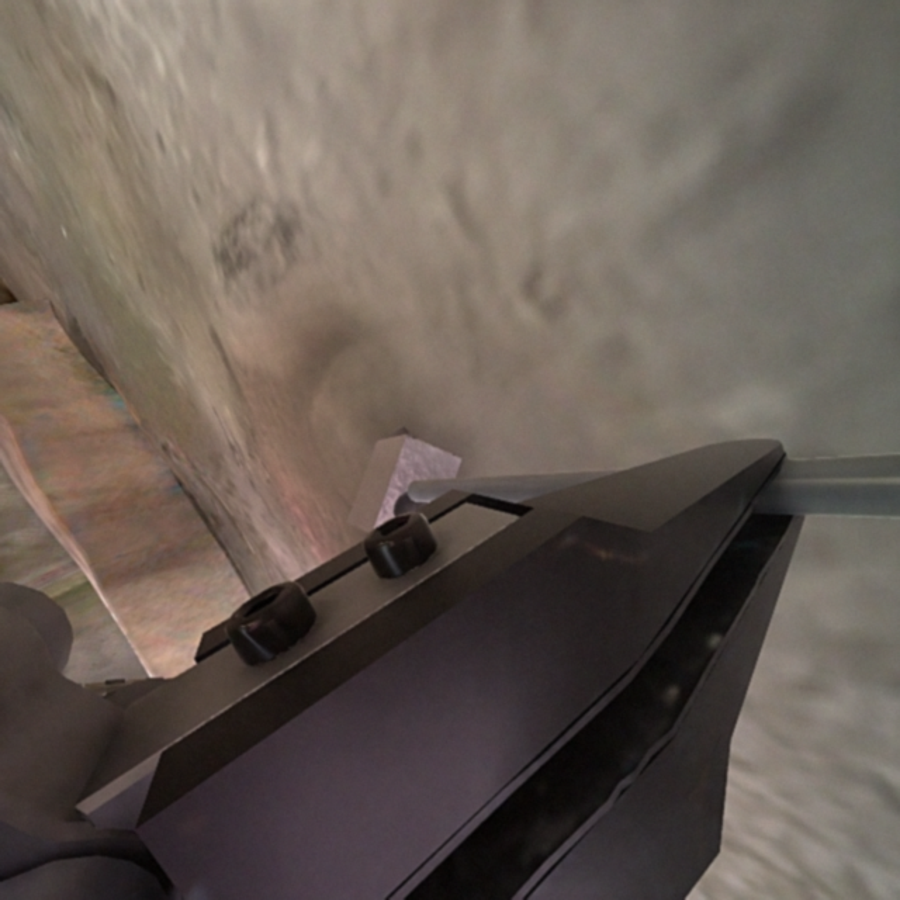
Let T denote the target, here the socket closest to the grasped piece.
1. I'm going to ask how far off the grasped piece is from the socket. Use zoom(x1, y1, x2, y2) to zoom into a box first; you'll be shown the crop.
zoom(350, 420, 510, 580)
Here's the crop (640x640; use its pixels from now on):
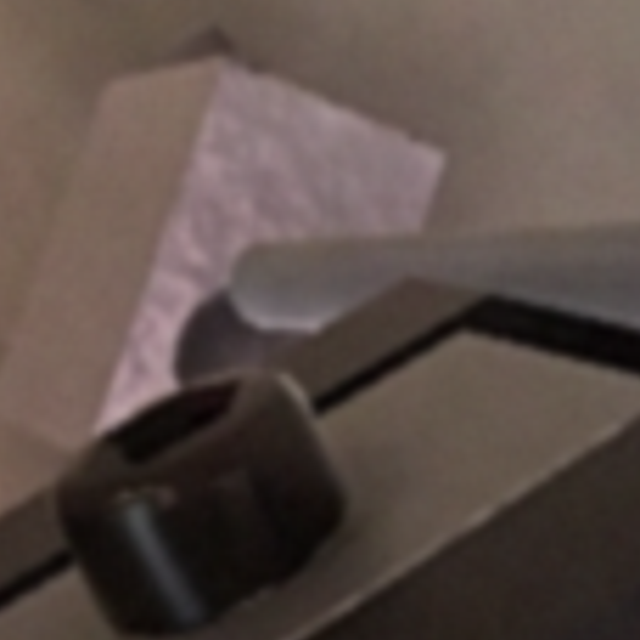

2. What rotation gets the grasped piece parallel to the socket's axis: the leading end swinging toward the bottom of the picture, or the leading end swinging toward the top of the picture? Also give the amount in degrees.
Up, 4 deg

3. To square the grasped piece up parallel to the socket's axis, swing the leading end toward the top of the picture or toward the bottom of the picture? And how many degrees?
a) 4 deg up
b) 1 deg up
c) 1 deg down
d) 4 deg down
a

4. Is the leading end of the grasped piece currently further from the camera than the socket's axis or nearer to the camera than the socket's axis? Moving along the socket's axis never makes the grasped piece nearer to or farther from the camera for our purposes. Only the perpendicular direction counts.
Nearer

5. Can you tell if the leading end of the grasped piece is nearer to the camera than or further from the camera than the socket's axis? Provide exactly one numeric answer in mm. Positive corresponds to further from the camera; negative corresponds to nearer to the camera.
-5.9

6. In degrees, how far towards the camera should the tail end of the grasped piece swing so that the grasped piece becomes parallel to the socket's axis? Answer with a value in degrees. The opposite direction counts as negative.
6

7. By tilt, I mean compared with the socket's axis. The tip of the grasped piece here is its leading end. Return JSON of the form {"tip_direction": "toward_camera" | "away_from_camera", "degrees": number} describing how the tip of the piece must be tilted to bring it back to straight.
{"tip_direction": "away_from_camera", "degrees": 6}
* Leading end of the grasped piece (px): [258, 283]
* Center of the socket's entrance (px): [244, 361]
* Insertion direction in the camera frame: [-0.44, 0.05, 0.90]
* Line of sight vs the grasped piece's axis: 28 deg
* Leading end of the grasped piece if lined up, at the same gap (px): [319, 378]
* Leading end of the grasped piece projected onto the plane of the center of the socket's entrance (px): [188, 275]
